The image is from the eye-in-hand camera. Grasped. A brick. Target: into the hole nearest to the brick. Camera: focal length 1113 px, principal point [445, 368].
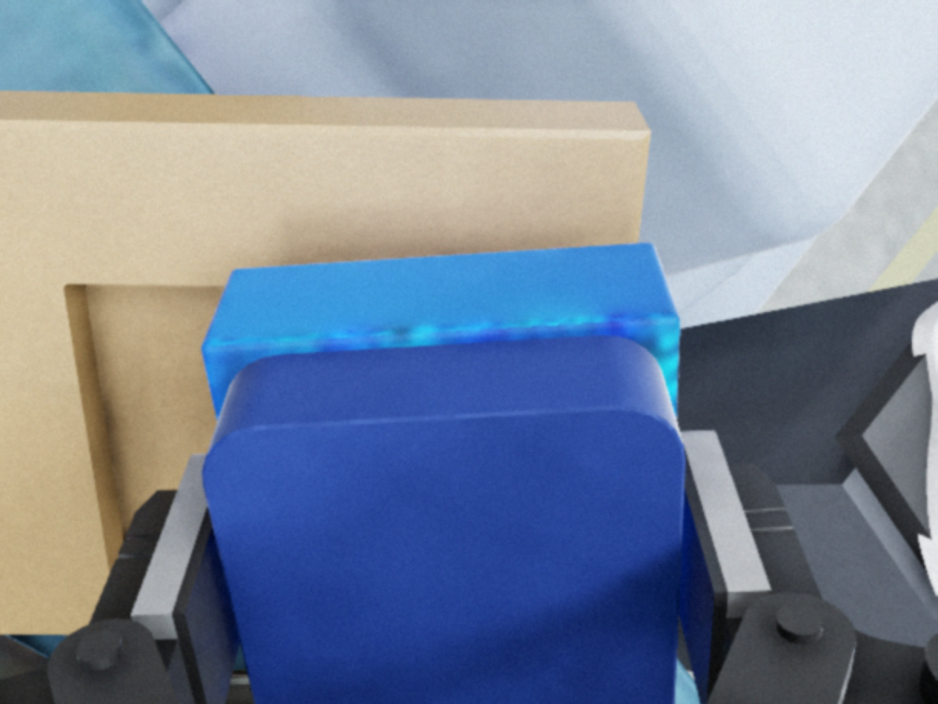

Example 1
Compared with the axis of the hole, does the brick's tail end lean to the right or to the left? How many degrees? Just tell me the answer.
left, 1 deg
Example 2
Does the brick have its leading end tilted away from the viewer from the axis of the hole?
no
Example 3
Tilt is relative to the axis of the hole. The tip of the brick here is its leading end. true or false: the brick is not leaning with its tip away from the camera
true
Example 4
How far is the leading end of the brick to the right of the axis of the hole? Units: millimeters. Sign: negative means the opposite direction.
31.7
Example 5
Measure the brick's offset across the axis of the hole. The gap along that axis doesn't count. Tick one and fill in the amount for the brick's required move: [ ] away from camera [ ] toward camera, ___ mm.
Away from camera, 23.7 mm
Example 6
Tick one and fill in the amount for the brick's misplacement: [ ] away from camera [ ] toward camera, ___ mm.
Toward camera, 23.7 mm
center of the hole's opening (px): [270, 450]
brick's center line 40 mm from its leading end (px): [454, 598]
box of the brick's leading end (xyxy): [230, 239, 654, 584]
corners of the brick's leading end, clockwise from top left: [230, 266], [654, 239], [647, 566], [292, 584]
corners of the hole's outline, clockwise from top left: [62, 283], [455, 289], [447, 592], [111, 589]
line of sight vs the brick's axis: 34 deg
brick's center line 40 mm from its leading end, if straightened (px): [460, 590]
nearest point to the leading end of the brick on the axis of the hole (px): [253, 524]
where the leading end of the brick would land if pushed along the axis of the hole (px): [453, 360]
